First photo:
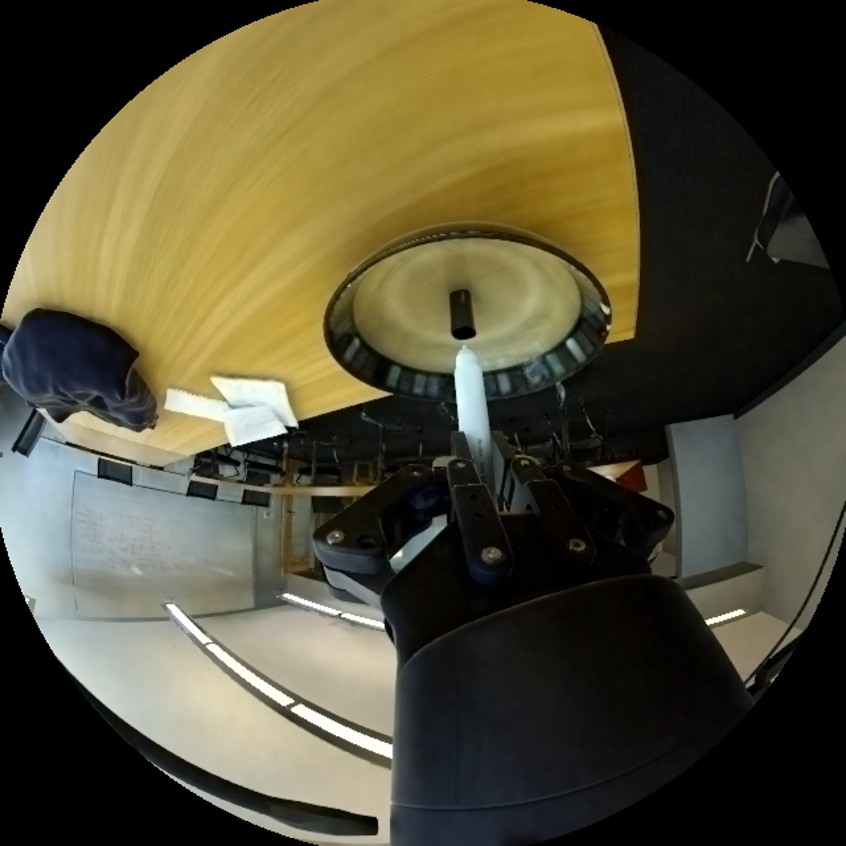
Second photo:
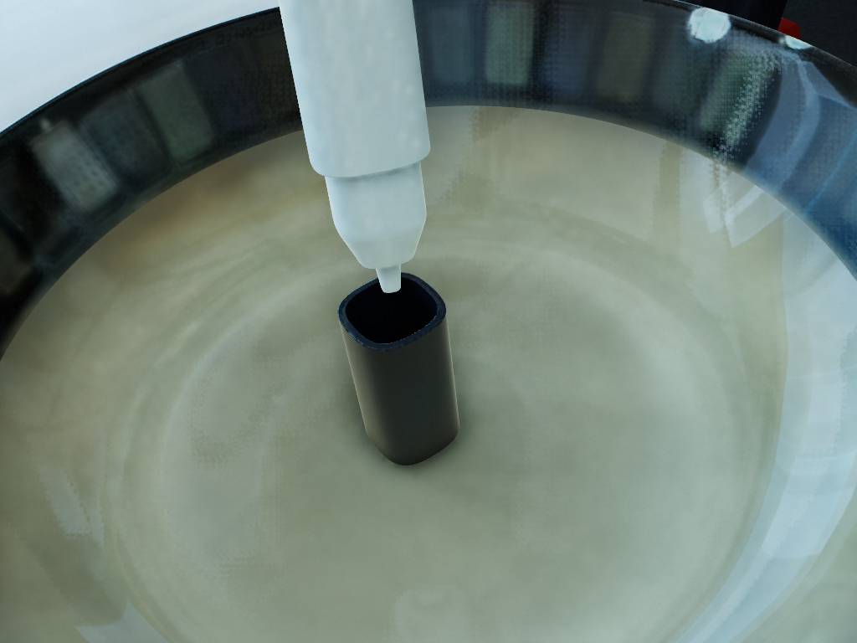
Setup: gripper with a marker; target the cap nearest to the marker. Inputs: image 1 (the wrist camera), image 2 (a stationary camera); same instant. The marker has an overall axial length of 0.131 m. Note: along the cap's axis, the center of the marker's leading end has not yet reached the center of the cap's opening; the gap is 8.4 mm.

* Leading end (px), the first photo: (464, 346)
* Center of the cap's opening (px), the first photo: (463, 333)
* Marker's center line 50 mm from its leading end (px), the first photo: (471, 404)
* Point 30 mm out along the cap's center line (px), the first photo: (466, 369)
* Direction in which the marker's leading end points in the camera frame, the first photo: [-0.01, -0.87, 0.49]
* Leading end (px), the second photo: (391, 290)
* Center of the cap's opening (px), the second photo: (391, 309)
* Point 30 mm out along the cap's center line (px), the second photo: (368, 171)
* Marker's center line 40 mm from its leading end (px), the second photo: (353, 52)
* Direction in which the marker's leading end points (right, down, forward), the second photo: [0.11, 0.83, 0.55]
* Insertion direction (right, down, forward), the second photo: [0.09, 0.69, 0.72]
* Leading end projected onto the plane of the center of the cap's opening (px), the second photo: (397, 325)
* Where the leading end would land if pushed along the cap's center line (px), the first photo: (463, 336)
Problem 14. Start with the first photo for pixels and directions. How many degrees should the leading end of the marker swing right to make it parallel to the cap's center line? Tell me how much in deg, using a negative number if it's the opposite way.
2
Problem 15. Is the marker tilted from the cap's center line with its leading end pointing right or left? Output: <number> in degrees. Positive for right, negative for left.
-2
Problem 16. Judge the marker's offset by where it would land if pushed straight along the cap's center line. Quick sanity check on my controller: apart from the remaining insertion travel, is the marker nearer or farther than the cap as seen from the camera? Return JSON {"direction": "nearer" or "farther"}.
{"direction": "farther"}
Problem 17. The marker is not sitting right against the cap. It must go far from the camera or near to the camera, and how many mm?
Near to the camera, by 4.2 mm.
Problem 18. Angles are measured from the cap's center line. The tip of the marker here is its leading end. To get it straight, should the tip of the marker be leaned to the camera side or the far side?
Lean it 12° to the camera side.
